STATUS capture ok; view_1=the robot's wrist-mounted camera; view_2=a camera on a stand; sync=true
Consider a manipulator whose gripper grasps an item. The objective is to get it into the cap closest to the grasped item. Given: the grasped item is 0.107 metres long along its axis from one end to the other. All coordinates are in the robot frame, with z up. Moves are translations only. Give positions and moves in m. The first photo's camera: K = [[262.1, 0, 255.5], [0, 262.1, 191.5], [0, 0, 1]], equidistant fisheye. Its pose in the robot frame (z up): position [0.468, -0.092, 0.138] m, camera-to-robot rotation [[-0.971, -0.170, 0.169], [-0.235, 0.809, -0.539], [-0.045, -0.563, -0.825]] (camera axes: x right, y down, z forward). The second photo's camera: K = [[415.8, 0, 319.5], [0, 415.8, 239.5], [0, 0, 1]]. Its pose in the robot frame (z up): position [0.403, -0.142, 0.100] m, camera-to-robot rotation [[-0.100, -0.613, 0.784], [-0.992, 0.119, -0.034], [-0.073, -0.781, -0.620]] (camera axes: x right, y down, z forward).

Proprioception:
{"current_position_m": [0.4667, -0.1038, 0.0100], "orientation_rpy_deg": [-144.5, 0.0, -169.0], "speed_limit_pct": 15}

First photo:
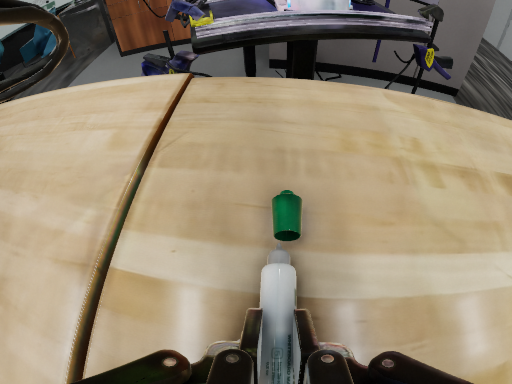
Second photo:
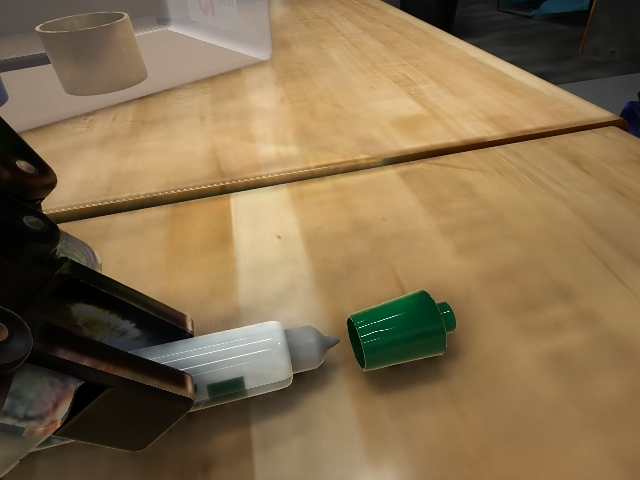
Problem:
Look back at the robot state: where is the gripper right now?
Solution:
[0.4667, -0.1038, 0.0100]

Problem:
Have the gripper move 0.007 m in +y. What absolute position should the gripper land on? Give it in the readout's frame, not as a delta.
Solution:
[0.4667, -0.0968, 0.0100]
